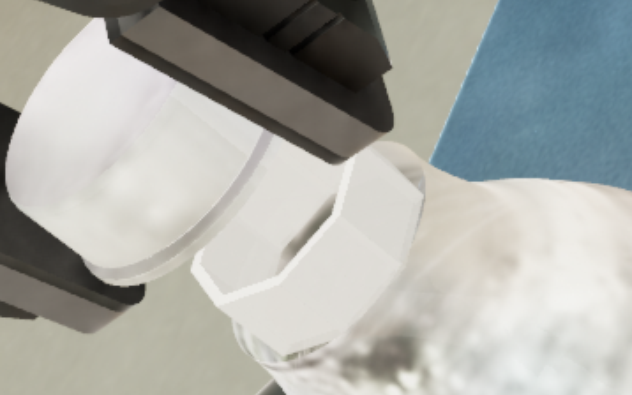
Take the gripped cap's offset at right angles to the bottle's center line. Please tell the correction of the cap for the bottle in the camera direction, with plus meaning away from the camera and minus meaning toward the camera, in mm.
+3.4 mm
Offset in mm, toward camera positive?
3.4 mm
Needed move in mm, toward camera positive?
-3.4 mm
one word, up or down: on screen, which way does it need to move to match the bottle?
up
